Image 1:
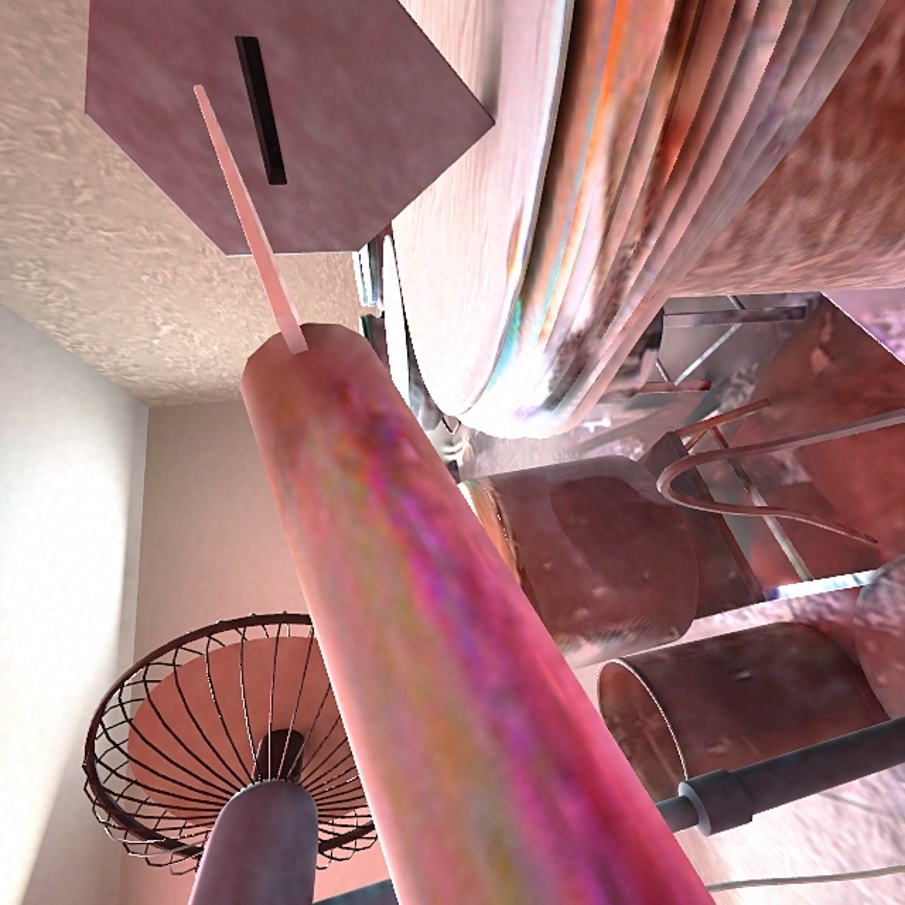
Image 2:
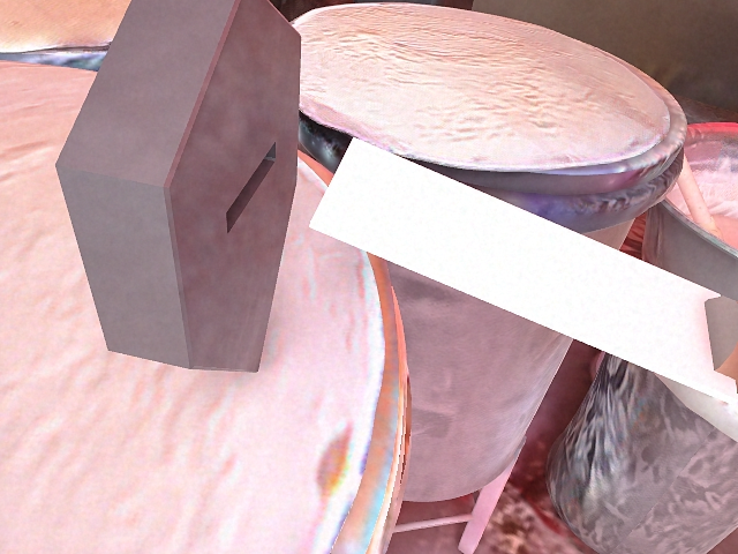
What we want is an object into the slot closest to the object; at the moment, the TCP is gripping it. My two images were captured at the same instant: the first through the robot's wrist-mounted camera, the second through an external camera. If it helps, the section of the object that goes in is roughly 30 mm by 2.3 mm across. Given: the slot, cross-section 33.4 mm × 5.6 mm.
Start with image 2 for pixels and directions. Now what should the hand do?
Swing the object's back end 12° toward the top of the picture and 6° nearer to the camera, pivoting on its leading end. Turn it 9° clockwise, as seen from its back end. Move the object 5 mm toward the bottom of the picture and 8 mm further from the camera. Then push it straight in.
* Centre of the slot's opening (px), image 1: [263, 118]
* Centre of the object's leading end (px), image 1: [229, 159]
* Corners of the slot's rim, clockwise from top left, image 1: [233, 35], [257, 36], [287, 184], [268, 184]
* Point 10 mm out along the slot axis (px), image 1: [261, 128]
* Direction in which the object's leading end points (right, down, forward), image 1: [-0.44, -0.72, 0.53]
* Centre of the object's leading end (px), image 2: [332, 178]
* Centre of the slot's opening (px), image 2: [253, 184]
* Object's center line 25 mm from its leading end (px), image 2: [437, 225]
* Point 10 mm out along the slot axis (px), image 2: [294, 192]
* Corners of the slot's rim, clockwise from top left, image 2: [275, 141], [275, 160], [227, 234], [226, 213]
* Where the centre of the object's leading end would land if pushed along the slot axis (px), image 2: [245, 161]
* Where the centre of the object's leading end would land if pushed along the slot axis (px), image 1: [236, 137]
